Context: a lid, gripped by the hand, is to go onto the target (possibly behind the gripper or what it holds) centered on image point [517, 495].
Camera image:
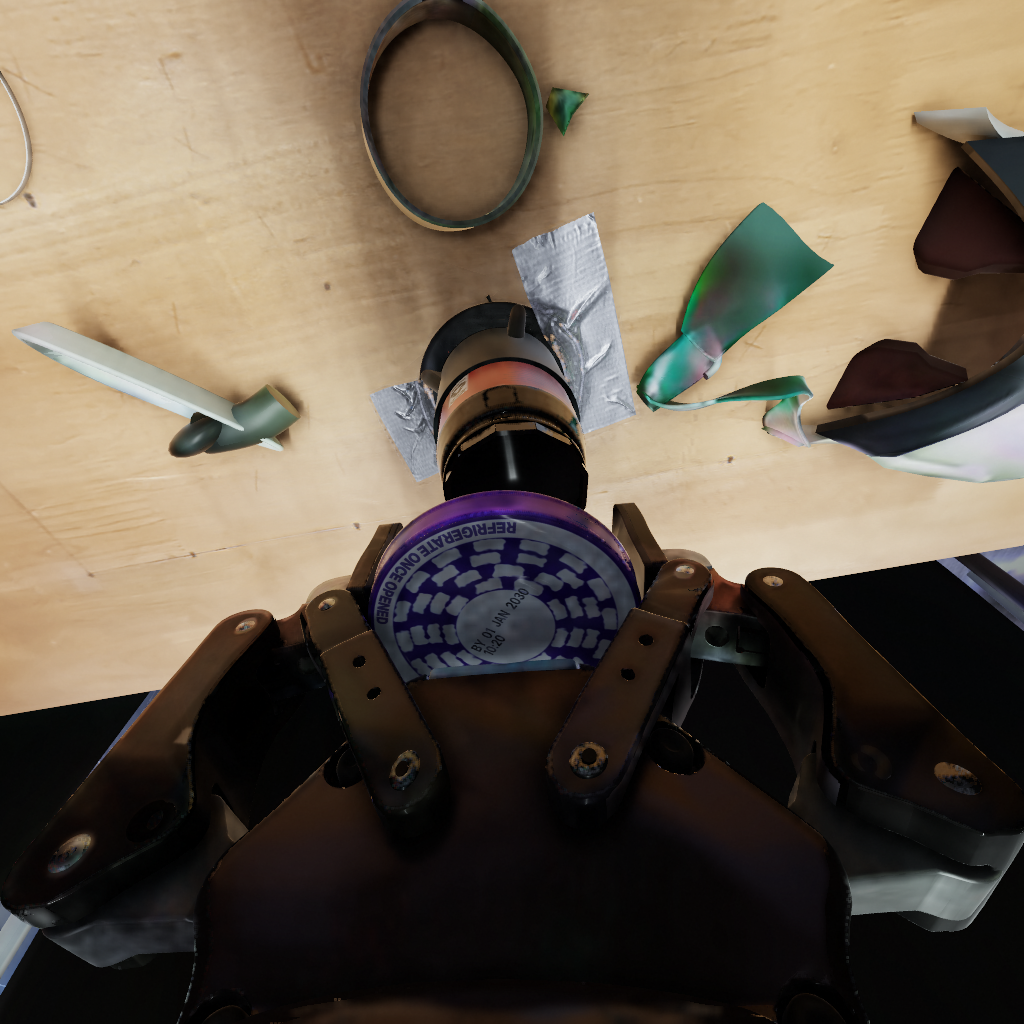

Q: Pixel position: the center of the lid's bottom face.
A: [505, 606]
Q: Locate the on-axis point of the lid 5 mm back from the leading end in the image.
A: [505, 619]
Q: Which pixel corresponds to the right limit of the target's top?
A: [589, 487]
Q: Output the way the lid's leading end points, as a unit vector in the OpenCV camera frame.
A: [-0.01, -0.48, 0.88]
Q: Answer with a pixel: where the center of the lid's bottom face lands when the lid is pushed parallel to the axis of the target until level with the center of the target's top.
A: [495, 468]
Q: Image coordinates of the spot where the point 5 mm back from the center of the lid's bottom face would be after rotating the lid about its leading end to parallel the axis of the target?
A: [506, 621]
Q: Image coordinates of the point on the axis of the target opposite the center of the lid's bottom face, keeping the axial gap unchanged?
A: [538, 638]
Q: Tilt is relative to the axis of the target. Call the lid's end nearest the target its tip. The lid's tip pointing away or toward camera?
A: away
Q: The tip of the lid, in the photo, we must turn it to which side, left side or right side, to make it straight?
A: left
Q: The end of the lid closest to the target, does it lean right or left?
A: It leans right.
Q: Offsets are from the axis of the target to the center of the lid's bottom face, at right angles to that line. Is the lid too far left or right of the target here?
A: left
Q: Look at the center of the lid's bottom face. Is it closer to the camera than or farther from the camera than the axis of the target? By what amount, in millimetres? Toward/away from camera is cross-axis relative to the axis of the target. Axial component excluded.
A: Closer, 14 mm
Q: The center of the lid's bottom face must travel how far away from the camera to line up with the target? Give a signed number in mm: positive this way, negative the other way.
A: 14
